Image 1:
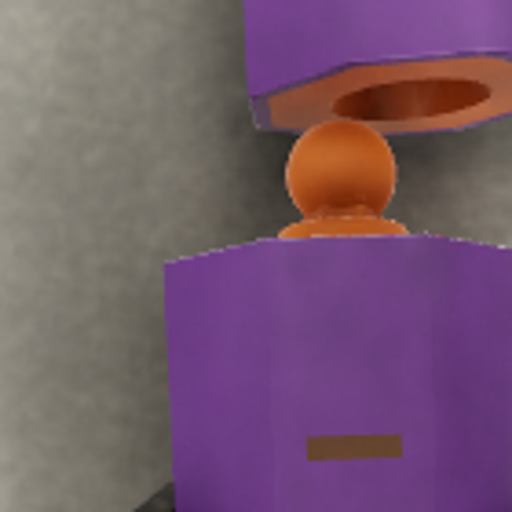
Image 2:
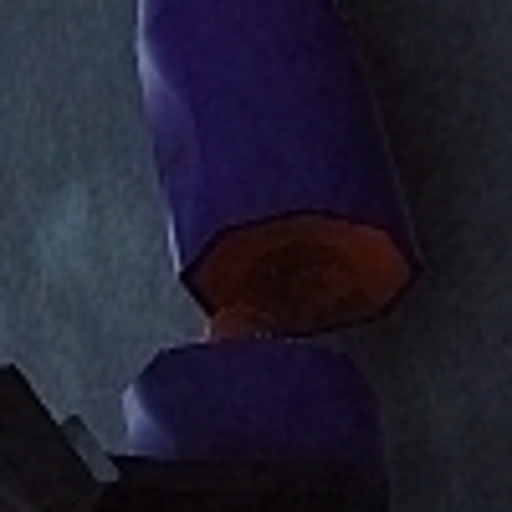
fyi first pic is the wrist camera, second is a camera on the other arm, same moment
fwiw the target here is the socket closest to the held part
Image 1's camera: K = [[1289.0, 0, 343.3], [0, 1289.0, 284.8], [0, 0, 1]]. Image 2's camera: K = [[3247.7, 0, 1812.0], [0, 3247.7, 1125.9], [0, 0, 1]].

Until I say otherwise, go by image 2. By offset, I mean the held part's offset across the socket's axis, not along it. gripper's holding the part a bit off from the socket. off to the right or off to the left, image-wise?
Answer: to the left

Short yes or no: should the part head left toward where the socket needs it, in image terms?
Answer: No

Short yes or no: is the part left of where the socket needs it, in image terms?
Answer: Yes

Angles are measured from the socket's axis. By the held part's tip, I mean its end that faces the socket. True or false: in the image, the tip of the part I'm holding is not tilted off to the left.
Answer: True

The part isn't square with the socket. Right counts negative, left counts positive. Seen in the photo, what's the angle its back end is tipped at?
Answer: 5°
